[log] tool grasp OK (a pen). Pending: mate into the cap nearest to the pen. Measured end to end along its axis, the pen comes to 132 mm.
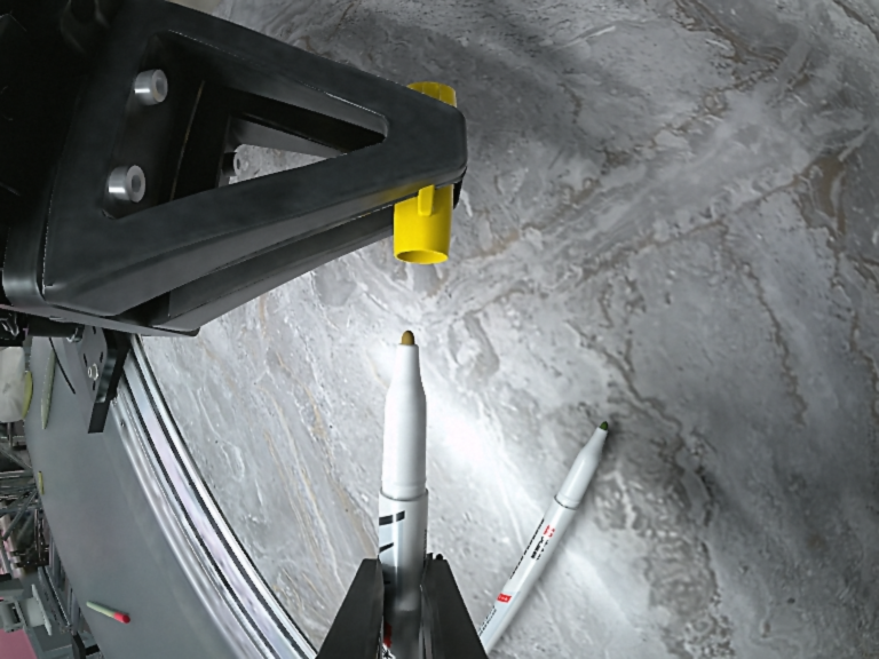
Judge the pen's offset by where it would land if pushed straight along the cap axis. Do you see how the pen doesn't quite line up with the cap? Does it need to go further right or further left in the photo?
It needs to go further right.
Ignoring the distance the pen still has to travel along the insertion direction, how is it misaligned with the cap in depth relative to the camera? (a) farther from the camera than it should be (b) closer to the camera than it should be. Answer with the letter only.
b
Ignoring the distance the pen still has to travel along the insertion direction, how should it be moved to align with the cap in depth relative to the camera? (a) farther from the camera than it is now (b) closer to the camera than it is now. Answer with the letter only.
a
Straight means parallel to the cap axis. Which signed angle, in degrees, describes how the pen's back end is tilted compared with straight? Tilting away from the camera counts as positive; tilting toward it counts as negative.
+9°
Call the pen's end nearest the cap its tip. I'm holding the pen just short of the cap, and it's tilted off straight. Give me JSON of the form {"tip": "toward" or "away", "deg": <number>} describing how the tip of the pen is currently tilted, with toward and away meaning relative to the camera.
{"tip": "toward", "deg": 9}
